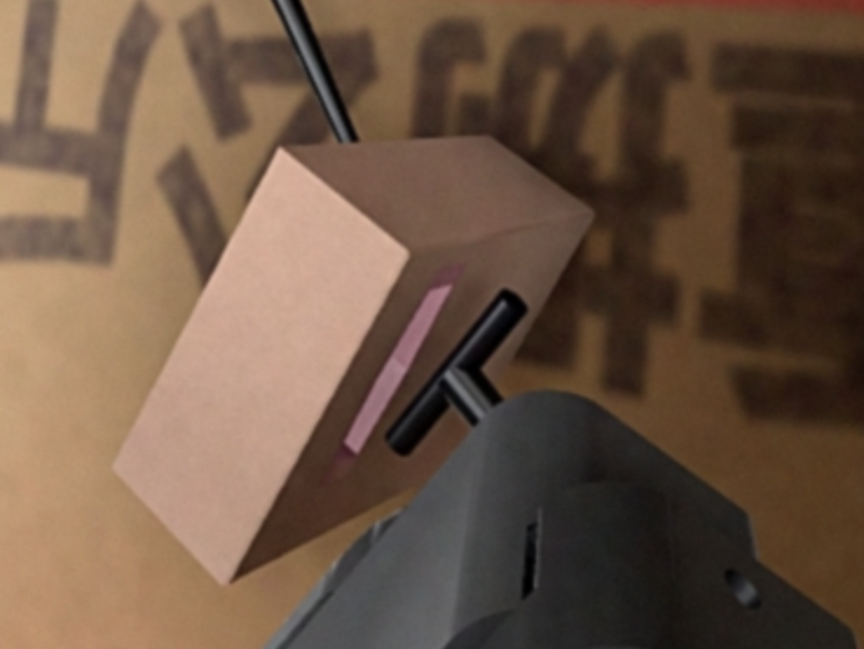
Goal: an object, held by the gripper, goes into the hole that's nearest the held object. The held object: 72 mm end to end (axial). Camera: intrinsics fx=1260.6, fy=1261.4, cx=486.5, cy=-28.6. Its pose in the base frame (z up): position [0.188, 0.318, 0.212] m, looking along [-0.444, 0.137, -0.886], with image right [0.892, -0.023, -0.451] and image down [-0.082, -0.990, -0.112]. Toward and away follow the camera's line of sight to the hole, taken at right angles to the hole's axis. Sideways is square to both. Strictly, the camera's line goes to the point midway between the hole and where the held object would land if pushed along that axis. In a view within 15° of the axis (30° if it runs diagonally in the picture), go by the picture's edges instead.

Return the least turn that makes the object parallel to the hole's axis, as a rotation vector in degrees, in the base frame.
[2, 4, 9]

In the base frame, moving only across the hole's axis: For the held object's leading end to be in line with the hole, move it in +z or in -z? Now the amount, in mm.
-z, 0.6 mm

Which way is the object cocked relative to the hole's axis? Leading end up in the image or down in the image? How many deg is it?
Up, 10°

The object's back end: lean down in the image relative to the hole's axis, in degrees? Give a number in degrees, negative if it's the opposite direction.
10

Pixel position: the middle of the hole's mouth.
(392, 374)

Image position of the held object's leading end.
(444, 360)

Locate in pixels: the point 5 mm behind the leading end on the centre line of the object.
(466, 387)

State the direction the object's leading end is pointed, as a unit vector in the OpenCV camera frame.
[-0.63, -0.61, 0.48]

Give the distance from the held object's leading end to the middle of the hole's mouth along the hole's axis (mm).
6.0 mm
